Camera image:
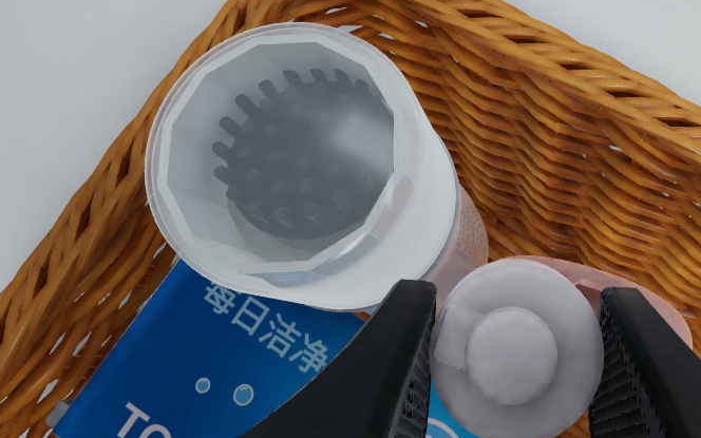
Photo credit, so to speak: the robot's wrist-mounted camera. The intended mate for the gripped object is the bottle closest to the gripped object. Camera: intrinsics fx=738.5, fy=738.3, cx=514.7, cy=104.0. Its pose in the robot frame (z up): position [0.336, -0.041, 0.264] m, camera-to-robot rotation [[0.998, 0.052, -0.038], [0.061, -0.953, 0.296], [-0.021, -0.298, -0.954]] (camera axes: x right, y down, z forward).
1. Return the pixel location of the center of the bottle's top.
(587, 328)
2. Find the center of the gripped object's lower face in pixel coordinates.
(514, 337)
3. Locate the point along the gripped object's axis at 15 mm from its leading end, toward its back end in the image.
(517, 355)
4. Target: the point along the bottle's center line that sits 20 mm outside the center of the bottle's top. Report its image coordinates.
(597, 327)
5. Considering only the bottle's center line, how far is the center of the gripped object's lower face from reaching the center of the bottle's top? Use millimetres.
Hard to tell from nearly end-on: about 11 to 26 mm. A side view would settle it.
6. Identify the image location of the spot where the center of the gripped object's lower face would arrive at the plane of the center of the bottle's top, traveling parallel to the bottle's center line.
(516, 337)
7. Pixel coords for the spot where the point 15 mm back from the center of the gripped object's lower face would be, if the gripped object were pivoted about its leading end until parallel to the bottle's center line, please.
(512, 338)
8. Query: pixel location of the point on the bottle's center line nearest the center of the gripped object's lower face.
(594, 327)
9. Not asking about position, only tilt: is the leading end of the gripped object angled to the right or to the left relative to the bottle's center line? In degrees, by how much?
Left, 3 degrees
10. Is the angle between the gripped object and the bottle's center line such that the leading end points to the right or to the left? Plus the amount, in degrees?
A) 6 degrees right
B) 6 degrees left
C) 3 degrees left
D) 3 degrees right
C
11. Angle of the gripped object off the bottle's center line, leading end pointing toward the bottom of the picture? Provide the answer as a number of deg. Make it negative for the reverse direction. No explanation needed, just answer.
-9
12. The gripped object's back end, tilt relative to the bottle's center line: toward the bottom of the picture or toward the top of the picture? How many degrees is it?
Down, 9 degrees
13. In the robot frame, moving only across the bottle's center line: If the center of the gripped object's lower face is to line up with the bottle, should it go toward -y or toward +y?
+y
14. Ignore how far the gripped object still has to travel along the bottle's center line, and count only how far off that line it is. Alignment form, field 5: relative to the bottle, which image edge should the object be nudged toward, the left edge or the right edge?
Right edge
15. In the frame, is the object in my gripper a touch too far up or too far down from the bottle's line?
down
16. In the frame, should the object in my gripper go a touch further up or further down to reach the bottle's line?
up
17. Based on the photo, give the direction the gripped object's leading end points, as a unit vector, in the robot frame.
[-0.06, 0.15, -0.99]
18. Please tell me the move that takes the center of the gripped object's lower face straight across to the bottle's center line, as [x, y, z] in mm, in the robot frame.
[12.8, 2.4, 0.0]
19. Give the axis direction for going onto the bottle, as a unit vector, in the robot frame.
[0.00, 0.00, -1.00]
